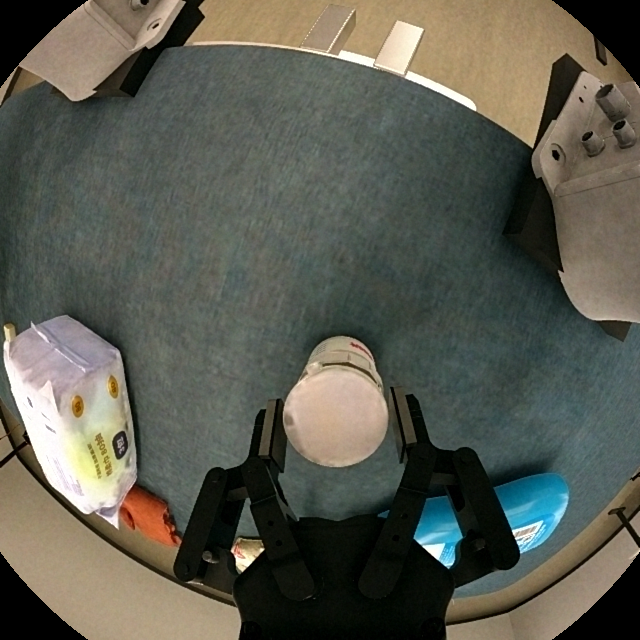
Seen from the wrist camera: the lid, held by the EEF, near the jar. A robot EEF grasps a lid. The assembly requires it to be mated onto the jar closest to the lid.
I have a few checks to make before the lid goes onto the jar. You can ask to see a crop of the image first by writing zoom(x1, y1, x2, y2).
zoom(230, 330, 420, 520)
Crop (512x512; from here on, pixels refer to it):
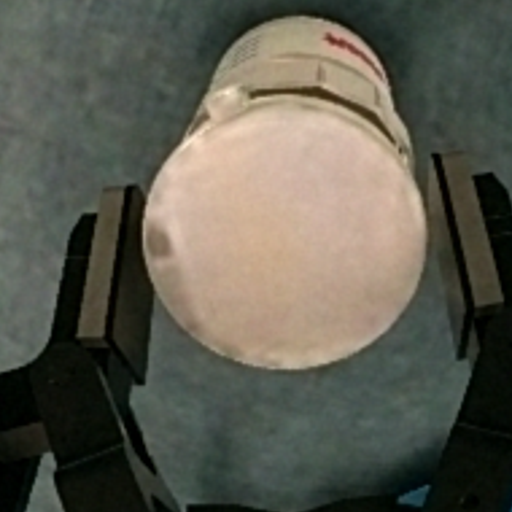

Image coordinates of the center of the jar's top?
[293, 189]

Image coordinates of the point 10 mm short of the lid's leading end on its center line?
[284, 239]

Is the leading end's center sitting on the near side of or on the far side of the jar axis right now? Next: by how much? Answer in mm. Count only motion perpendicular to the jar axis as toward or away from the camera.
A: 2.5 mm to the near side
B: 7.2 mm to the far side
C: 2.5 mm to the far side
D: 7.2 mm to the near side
C

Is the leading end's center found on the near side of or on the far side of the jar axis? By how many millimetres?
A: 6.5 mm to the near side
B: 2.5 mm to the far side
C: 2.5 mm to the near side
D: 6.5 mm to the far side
B

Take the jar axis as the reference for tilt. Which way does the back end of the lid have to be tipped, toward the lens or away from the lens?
Away from the lens

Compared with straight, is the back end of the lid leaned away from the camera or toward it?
Toward the camera

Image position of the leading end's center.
[287, 224]

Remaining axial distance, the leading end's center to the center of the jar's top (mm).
9.4 mm

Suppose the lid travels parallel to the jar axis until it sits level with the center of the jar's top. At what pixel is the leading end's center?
[289, 199]

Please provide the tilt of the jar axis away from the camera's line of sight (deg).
32

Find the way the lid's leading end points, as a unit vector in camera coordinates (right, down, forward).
[0.11, 0.04, 0.99]

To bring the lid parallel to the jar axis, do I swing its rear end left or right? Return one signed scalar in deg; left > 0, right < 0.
-2

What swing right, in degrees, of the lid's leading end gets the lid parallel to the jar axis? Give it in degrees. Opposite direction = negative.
-2
